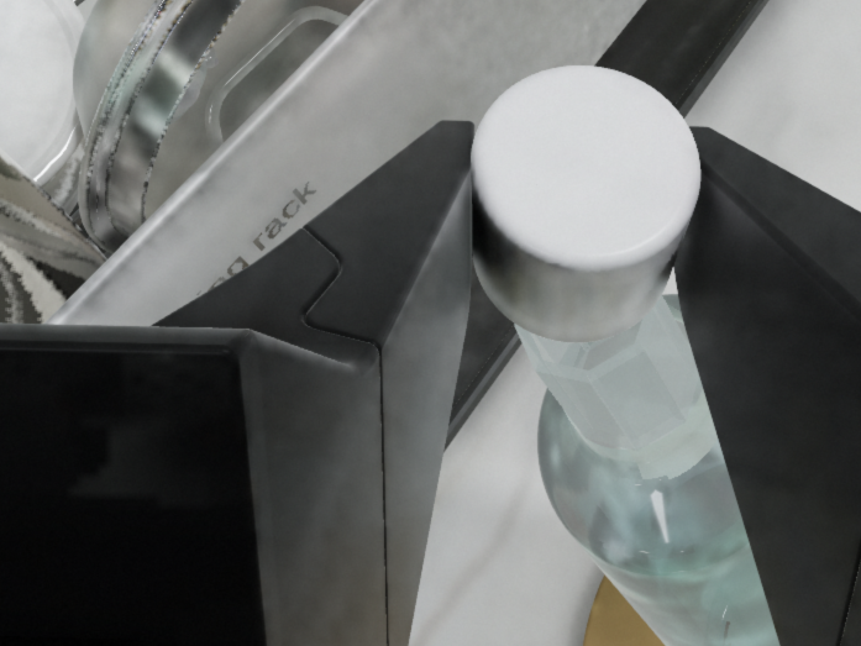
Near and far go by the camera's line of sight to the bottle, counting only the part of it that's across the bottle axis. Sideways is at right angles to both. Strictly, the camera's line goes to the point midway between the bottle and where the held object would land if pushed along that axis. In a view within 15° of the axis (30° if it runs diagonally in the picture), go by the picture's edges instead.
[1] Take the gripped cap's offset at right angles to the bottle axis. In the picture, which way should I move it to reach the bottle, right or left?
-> left
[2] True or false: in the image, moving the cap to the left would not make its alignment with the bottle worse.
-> True
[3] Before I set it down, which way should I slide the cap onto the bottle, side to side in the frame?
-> Left
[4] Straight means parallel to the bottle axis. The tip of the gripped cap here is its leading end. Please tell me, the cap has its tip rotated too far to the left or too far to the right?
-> Too far to the left.
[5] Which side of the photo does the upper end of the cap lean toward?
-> The right.
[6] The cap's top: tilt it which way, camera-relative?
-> Away from the camera.
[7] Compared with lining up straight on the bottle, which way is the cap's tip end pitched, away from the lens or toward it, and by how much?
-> Away from the lens, 22°
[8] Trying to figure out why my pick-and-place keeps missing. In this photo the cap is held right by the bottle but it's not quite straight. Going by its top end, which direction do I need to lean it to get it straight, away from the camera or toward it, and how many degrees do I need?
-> Away from the camera, 22°
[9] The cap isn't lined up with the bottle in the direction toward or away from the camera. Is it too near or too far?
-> Too far
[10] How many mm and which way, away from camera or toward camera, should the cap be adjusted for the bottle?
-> 4 mm toward the camera.
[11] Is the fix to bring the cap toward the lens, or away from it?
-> Toward the lens, 4 mm.
